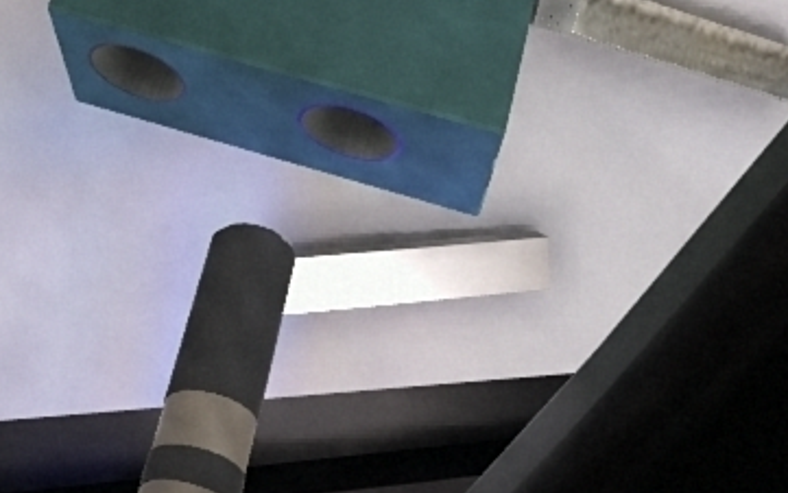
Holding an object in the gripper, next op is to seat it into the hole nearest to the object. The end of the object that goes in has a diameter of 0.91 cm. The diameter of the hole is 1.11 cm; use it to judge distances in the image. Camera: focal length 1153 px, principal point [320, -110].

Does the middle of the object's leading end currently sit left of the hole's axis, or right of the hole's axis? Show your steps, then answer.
Leading end at [254, 244], hole at [349, 133]
Gap along the axis ≈ 14.7 mm
Pushed straight in, it lands at [296, 124]
Its miss has a component of 53.0 px left
Scale that way ≈ 8.91 px/mm
Offset = 53.0 / 8.91 = 5.9 mm
Answer: left
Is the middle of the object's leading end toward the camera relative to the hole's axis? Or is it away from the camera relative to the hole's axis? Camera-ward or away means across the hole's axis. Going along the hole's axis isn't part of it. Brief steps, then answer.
Leading end at [254, 244], hole at [349, 133]
Gap along the axis ≈ 14.7 mm
Pushed straight in, it lands at [296, 124]
Its miss has a component of 8.5 px away from the camera
Scale that way ≈ 3.97 px/mm
Offset = 8.5 / 3.97 = 2.1 mm
Answer: away
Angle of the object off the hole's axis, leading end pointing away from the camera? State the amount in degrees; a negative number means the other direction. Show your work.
If it were straight, the object would be seen about 70° from end-on
It's seen about 60° from end-on
Its rear end leans 70 - 60 = 10° toward the camera, so its leading end points away from the camera
Answer: 10
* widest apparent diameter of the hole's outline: 100 px
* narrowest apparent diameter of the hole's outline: 45 px
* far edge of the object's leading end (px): [249, 266]
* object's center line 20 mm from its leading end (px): [205, 433]
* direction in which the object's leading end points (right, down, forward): [0.19, -0.65, 0.73]
